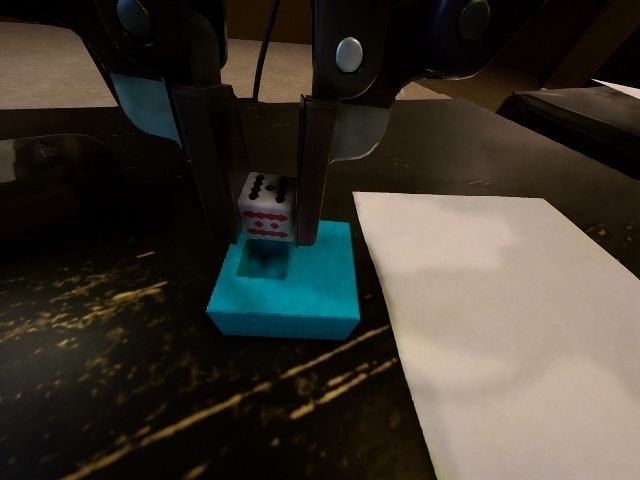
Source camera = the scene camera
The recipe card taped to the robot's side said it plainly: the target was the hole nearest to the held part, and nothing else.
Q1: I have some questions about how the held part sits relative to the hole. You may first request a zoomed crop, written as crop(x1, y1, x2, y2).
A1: crop(180, 150, 320, 290)
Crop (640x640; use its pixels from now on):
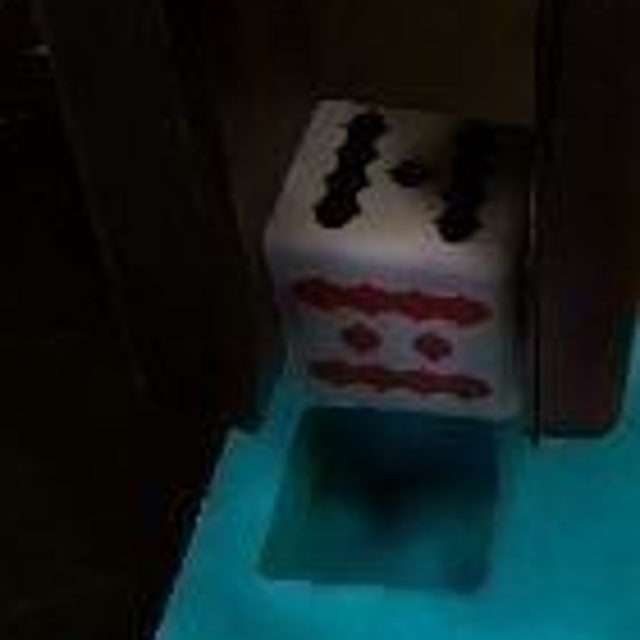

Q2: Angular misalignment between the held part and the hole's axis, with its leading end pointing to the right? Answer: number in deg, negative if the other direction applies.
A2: 0

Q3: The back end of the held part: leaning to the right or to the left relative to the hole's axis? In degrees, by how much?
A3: 0 degrees

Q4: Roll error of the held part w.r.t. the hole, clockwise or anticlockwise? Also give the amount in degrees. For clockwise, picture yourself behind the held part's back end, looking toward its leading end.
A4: 2 degrees clockwise

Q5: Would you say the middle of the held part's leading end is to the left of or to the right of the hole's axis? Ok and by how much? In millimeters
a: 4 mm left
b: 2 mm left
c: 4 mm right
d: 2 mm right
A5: c

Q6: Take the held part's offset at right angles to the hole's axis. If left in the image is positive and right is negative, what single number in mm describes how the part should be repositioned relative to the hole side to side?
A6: +4 mm

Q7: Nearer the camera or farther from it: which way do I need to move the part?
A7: Nearer the camera.

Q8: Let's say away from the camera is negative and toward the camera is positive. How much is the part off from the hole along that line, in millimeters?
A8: -6 mm

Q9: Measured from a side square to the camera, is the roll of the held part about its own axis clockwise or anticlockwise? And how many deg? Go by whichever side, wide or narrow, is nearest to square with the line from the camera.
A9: 13 degrees clockwise

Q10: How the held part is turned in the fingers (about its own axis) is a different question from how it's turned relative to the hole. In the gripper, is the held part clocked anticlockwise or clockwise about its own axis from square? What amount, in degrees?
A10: 3 degrees clockwise

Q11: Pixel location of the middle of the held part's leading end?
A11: (423, 339)

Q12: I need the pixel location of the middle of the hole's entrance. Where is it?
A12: (389, 492)

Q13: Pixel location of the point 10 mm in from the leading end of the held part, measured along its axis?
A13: (417, 241)

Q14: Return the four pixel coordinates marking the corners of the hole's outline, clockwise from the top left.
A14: (304, 403), (507, 419), (485, 594), (250, 578)

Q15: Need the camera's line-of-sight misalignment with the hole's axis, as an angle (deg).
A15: 36

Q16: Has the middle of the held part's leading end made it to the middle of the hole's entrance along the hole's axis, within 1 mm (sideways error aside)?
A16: No

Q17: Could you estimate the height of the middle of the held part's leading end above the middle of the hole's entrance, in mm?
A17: 12

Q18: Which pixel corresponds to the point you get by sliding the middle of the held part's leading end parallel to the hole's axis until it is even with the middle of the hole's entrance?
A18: (431, 435)

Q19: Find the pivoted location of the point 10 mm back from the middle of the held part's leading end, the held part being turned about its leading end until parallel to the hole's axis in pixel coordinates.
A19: (416, 241)
